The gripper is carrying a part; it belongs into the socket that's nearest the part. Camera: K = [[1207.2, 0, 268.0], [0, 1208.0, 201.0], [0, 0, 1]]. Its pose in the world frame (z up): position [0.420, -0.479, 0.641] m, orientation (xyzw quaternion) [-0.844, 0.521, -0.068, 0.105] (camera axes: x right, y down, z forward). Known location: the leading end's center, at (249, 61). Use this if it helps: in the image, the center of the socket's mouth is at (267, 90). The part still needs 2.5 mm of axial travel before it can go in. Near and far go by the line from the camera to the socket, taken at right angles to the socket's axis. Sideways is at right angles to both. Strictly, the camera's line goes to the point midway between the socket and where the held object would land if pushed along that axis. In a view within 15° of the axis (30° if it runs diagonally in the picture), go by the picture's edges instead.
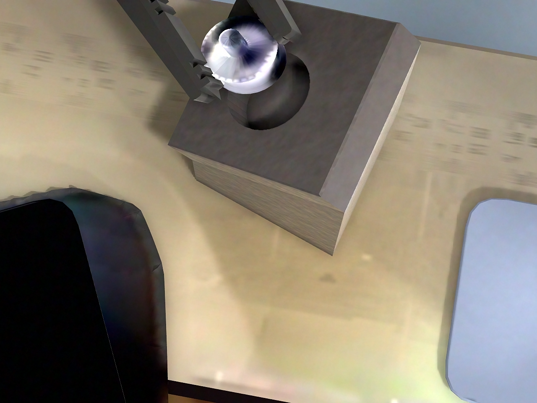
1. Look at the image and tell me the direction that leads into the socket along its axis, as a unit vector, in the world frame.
[0.12, -0.57, -0.81]
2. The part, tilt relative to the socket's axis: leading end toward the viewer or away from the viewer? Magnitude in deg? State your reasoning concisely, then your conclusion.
Leading end at (249, 61)
10 mm back along its center line: (234, 46)
If it were straight, that would be at (229, 46)
The difference has a component of 3.9 px toward the viewer
At about 2.41 px/mm, that's 3.9 / 2.41 = 1.6 mm
Its back end leans asin(1.6 / 10) = 9° that way, so its leading end points away from the viewer
So: away, 9 degrees
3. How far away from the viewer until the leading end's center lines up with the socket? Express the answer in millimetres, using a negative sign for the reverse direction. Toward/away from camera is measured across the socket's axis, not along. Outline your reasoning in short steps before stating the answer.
Leading end at (249, 61), socket at (267, 90)
Gap along the axis ≈ 2.5 mm
Pushed straight in, it lands at (253, 64)
Its miss has a component of 26.2 px away from the viewer
Scale that way ≈ 2.44 px/mm
Offset = 26.2 / 2.44 = 10.7 mm
So: -10.7
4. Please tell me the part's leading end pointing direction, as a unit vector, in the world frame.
[0.09, -0.41, -0.91]
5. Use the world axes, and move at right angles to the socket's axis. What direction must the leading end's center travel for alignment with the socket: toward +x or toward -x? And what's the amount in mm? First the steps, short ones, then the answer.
Move toward the bottom of the picture ≈ 3.5 mm, along [-0.94, 0.20, -0.28]
Move away from the viewer ≈ -10.7 mm, along [0.32, 0.80, -0.51]
x: 3.5 × -0.94 + -10.7 × 0.32 = -6.7 mm
So: -x, 6.7 mm
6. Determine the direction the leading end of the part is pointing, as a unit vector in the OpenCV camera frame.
[0.40, 0.33, 0.85]
